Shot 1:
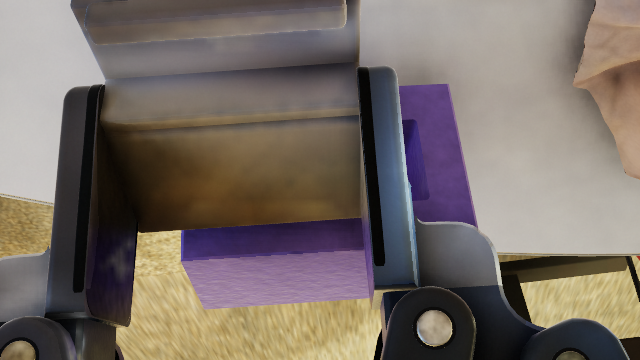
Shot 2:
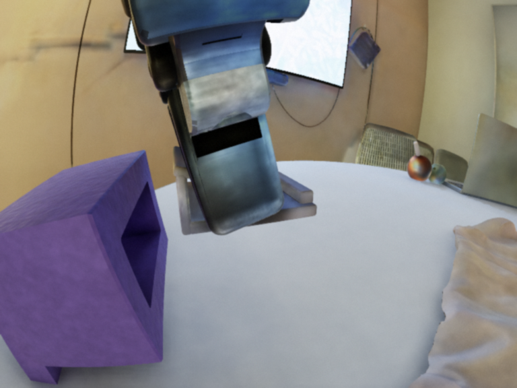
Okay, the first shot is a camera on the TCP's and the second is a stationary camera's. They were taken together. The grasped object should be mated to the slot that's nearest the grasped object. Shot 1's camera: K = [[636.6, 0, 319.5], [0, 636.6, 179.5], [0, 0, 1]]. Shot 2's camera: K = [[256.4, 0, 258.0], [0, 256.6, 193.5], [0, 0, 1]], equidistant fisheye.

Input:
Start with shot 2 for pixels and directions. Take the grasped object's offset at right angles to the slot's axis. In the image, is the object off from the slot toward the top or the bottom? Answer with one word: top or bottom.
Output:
top
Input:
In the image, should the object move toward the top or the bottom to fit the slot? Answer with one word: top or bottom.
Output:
bottom
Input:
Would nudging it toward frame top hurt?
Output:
Yes
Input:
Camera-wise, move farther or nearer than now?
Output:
Nearer
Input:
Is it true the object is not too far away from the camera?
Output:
No
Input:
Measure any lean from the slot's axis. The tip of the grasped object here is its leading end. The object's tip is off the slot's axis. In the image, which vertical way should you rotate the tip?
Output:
Down
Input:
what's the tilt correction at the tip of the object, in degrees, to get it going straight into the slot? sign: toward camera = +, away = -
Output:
-5.5°
